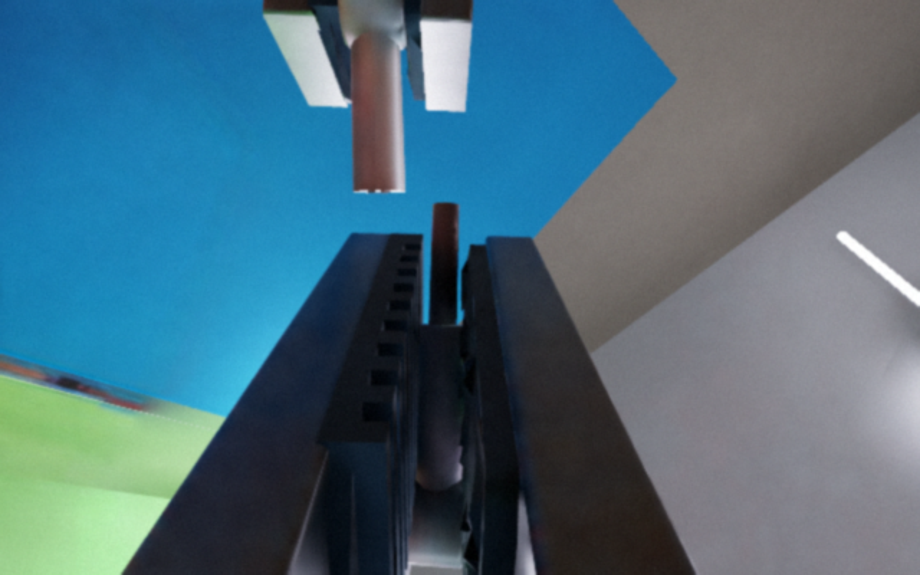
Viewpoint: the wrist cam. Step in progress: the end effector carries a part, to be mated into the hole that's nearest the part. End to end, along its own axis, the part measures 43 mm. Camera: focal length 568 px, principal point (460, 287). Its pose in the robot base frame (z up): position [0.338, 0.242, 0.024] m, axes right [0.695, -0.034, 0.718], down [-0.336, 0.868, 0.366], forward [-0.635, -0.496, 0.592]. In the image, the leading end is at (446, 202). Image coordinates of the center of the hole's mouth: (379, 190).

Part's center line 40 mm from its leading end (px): (436, 536)
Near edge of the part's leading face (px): (447, 199)
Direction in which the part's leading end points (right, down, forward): [0.03, -1.00, 0.03]
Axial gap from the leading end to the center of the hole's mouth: 1.3 mm
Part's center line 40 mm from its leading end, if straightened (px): (435, 520)

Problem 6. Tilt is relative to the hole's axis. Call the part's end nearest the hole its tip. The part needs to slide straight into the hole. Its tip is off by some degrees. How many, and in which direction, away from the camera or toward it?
6 degrees, away from the camera.

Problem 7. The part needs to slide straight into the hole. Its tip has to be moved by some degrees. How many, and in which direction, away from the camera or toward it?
6 degrees, toward the camera.

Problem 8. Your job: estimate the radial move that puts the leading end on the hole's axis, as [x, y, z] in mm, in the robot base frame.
[-6.7, -0.9, -5.1]

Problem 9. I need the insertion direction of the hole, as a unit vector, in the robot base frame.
[0.41, -0.83, -0.39]

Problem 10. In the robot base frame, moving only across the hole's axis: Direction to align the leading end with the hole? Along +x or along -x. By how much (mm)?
-x, 6.7 mm

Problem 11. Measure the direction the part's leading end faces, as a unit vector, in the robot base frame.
[0.33, -0.88, -0.33]

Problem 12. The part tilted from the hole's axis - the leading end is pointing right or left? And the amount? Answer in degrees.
0 deg

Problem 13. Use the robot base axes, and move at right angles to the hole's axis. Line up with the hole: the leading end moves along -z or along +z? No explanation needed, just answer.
-z
